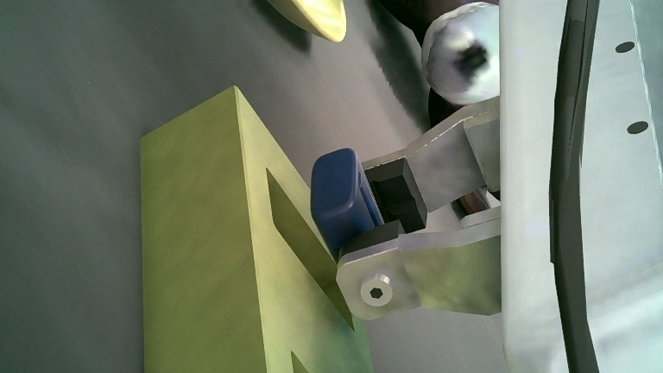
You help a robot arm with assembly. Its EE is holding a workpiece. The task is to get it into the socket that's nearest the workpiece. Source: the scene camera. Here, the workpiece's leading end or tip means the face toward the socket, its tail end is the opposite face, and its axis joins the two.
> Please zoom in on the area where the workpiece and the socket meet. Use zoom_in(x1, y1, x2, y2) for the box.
zoom_in(170, 43, 500, 373)
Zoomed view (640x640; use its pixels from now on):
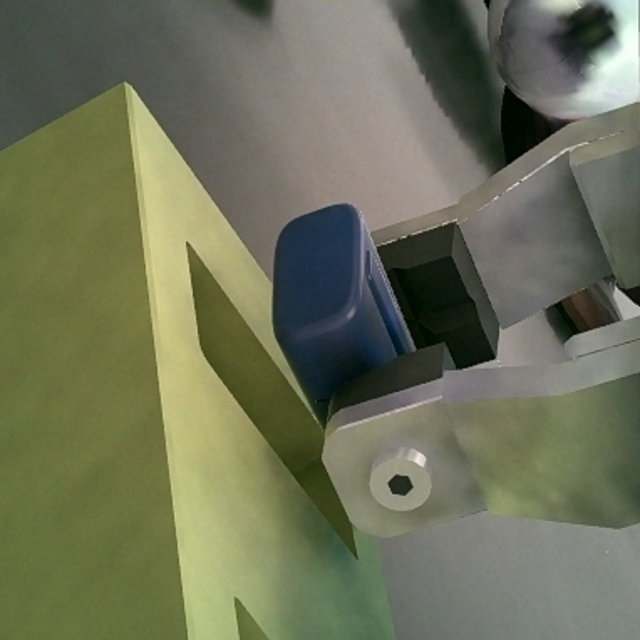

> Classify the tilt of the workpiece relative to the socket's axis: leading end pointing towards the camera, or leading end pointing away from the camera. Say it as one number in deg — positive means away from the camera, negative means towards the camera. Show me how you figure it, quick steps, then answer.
If it were straight, the workpiece would be seen about 78° from end-on
It's seen about 76° from end-on
Its tail end leans 78 - 76 = 2° towards the camera, so its leading end points away from the camera
Final answer: 2

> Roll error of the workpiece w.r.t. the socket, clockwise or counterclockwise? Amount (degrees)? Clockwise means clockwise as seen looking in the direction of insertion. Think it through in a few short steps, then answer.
Across its leading end, its midline runs from [268, 281] to [363, 473]
Matched to the socket, that would run from [269, 273] to [363, 482]
So it's rolled about 6° counterclockwise
Final answer: counterclockwise, 6°

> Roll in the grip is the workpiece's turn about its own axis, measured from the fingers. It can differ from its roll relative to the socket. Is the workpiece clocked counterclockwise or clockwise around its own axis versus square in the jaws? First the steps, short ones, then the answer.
Across its leading end, its midline runs from [268, 281] to [363, 473]
Square in the fingers, that would run from [270, 263] to [362, 492]
So it's rolled about 13° counterclockwise
Final answer: counterclockwise

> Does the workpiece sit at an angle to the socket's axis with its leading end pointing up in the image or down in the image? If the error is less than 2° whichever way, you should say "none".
up

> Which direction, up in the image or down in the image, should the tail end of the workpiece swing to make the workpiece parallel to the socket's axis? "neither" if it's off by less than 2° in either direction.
up

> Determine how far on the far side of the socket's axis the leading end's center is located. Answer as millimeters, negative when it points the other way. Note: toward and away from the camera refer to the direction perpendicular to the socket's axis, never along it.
0.2
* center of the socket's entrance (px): [272, 402]
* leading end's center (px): [317, 380]
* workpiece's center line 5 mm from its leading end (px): [352, 371]
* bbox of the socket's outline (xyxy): [184, 236, 359, 568]
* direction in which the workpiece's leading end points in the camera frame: [-0.94, 0.25, 0.24]
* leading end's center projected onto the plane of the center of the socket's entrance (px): [273, 403]
